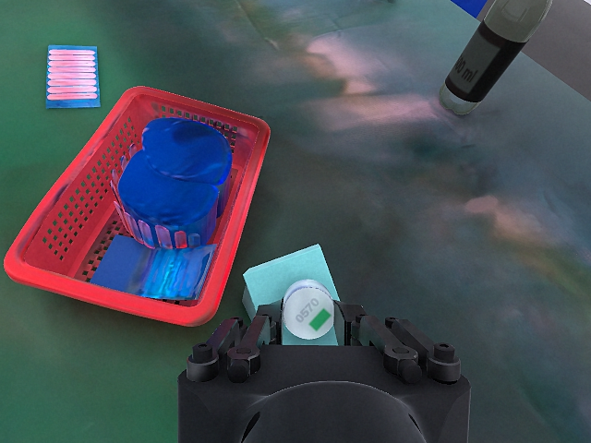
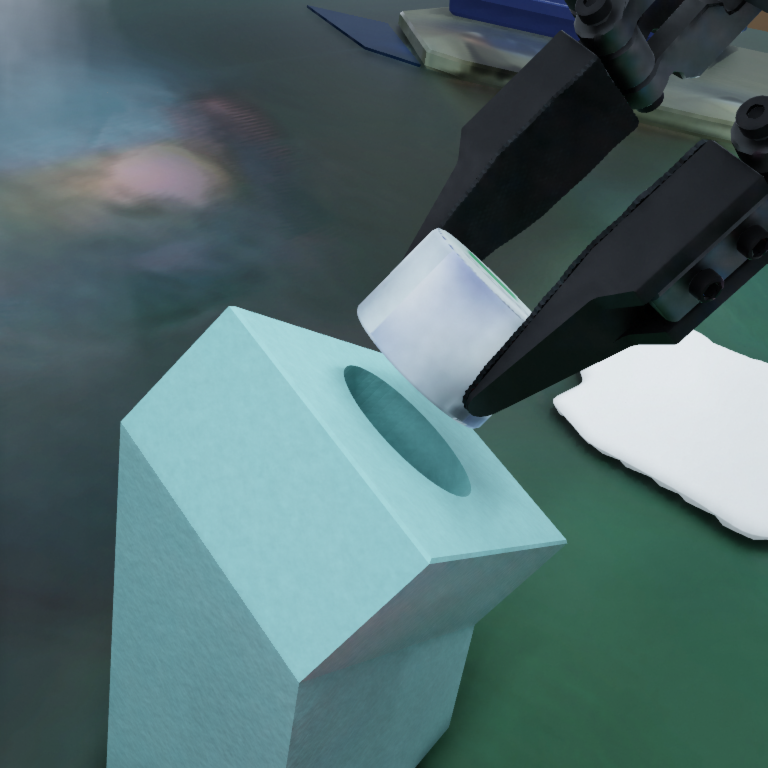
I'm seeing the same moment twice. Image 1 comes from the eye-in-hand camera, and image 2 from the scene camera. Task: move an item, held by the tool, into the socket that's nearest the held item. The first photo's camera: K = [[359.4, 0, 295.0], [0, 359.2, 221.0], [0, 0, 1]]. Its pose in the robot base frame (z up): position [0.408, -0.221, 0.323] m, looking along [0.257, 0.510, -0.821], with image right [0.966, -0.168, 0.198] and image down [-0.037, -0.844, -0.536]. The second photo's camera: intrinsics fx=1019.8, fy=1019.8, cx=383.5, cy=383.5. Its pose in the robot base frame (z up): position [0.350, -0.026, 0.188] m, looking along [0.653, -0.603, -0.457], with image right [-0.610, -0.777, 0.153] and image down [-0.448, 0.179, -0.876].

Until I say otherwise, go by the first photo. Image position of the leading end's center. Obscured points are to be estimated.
(307, 303)
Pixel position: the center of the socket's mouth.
(303, 312)
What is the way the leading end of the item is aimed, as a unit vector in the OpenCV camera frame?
[0.00, -0.02, 1.00]
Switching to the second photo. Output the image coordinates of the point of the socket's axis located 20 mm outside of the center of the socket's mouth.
(481, 359)
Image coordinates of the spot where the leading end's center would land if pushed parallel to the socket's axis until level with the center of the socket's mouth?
(377, 407)
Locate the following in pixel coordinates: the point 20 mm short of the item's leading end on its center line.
(493, 292)
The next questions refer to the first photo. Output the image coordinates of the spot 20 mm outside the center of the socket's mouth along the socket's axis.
(303, 320)
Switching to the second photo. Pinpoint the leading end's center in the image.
(417, 367)
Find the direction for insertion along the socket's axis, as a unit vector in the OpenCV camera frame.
[-0.69, 0.68, 0.24]
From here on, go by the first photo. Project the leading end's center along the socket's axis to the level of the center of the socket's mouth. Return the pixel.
(307, 299)
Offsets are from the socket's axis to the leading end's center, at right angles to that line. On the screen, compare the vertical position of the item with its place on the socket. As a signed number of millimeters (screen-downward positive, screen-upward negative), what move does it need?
+8 mm
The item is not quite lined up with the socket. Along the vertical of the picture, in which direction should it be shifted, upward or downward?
Downward
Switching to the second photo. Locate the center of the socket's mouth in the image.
(408, 429)
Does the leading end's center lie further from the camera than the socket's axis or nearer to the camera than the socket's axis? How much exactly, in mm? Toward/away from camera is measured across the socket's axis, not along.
nearer, 5 mm
